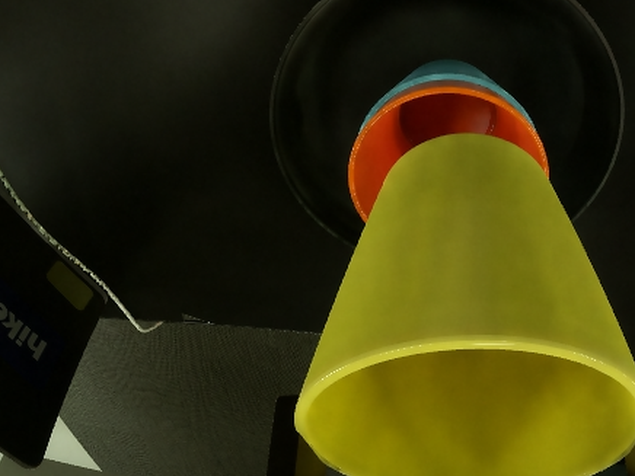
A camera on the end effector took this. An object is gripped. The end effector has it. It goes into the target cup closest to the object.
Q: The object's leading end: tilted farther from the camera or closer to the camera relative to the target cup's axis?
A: Closer
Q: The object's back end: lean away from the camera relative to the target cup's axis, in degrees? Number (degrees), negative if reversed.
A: 9
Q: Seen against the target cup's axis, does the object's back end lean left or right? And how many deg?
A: 1° left
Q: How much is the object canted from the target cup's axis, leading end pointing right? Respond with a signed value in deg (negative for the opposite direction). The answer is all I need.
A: 1
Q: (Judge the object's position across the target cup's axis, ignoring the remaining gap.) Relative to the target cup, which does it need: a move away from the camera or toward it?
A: away
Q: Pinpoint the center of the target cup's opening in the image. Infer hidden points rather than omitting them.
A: [448, 181]
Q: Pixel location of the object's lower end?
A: [466, 203]
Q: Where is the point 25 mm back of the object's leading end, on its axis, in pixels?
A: [468, 256]
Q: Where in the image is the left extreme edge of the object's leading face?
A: [382, 206]
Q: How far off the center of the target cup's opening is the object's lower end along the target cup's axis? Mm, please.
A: 32 mm
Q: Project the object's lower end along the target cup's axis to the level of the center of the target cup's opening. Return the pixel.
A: [463, 162]
